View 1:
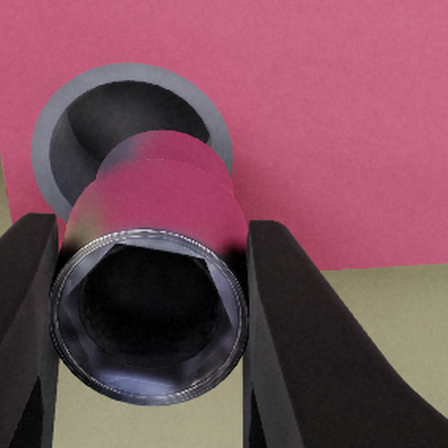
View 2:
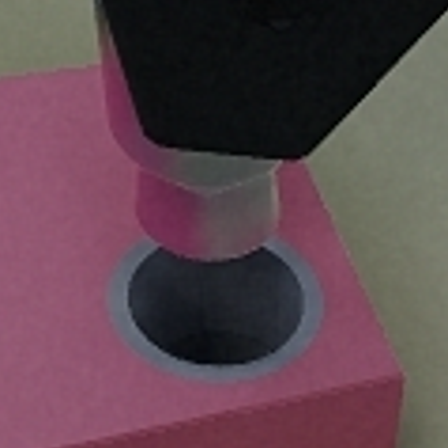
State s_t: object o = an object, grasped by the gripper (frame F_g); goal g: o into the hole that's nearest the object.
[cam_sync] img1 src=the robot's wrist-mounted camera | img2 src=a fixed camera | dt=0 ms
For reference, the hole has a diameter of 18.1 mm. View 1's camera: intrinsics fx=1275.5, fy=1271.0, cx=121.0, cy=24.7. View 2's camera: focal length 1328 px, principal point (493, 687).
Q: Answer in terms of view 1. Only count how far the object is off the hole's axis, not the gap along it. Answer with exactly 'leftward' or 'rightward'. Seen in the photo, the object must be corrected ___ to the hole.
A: leftward

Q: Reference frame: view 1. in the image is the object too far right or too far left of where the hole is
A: too far right

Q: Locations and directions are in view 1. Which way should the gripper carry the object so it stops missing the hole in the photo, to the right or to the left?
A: It should carry it to the left.
